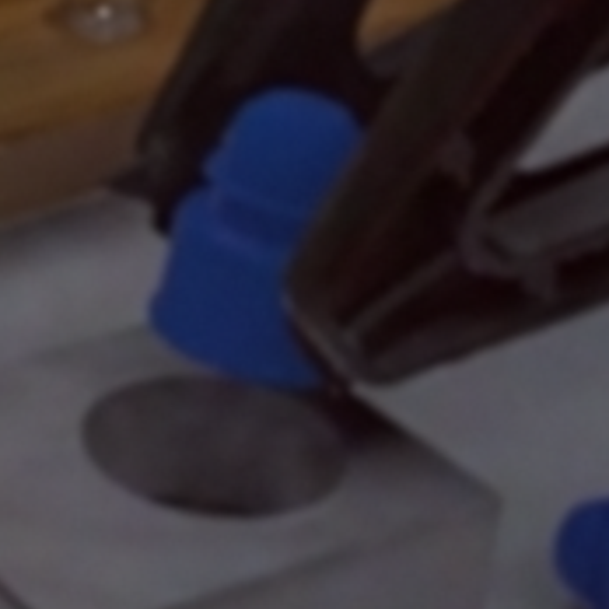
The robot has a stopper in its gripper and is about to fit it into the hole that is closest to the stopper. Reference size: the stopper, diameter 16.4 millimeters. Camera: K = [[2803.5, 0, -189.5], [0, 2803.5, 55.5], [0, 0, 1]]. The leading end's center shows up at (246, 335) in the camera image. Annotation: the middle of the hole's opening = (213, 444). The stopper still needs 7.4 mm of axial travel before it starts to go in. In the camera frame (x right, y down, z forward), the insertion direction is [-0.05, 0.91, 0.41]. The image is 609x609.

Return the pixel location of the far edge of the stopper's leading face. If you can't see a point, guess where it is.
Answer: (250, 294)

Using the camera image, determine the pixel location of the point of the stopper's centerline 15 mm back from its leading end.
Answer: (291, 166)

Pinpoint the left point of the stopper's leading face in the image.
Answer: (146, 310)

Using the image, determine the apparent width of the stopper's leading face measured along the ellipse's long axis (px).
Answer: 208 px

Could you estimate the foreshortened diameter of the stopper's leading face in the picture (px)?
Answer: 84 px

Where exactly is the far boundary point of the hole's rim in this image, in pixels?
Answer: (222, 377)

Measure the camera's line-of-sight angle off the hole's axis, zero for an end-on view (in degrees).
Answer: 59°

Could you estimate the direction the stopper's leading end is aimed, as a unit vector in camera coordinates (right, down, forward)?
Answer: [-0.18, 0.92, 0.35]

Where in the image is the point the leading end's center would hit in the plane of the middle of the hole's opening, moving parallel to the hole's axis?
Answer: (236, 415)

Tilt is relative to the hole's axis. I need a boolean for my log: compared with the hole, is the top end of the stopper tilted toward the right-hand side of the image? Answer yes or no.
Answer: yes

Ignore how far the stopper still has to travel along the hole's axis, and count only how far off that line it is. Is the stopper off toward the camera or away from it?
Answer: away

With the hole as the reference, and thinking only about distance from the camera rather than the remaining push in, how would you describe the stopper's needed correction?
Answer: Closer to the camera

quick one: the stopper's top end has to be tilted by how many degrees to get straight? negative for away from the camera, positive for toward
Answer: +5°

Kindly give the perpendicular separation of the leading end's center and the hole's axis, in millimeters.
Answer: 5.2 mm
